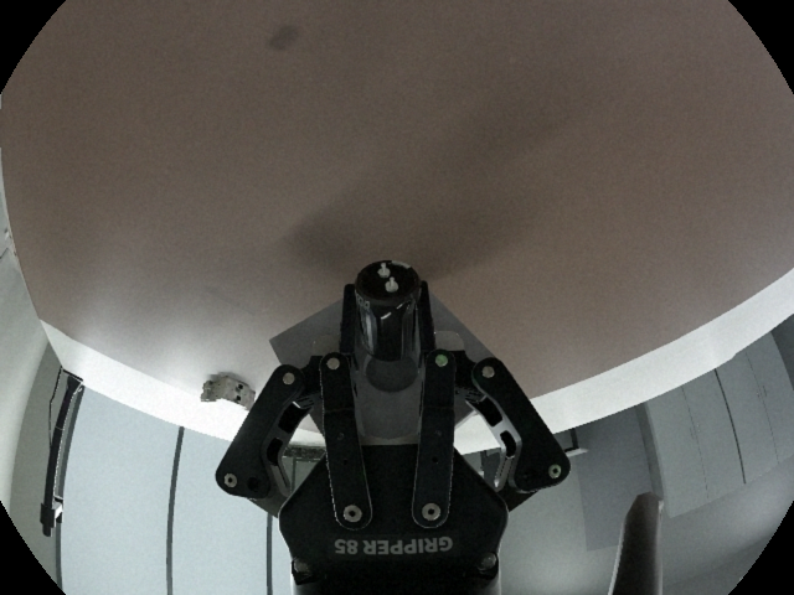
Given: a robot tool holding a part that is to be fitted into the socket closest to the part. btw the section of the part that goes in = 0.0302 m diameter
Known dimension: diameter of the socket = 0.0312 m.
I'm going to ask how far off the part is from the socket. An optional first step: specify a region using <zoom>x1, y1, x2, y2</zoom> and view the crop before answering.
<zoom>330, 230, 550, 450</zoom>
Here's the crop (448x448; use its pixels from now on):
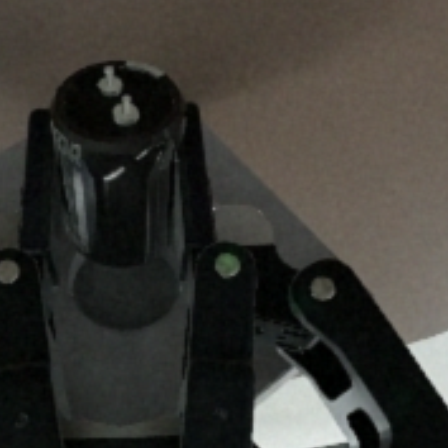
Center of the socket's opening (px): (124, 277)
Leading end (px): (121, 223)
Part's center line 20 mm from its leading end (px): (120, 173)
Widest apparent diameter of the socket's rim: 113 px
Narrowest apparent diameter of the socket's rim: 102 px
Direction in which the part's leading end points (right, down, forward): [0.00, 0.72, 0.70]
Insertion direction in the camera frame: [0.00, 0.60, 0.80]
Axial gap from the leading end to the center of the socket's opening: 0.0112 m
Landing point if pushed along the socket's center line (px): (122, 242)
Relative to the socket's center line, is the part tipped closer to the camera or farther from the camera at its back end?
Farther
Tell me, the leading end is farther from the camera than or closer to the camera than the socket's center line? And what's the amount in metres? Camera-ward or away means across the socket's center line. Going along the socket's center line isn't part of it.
0.0110 m farther
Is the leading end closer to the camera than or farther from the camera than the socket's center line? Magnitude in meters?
0.0110 m farther
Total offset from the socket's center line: 0.0110 m
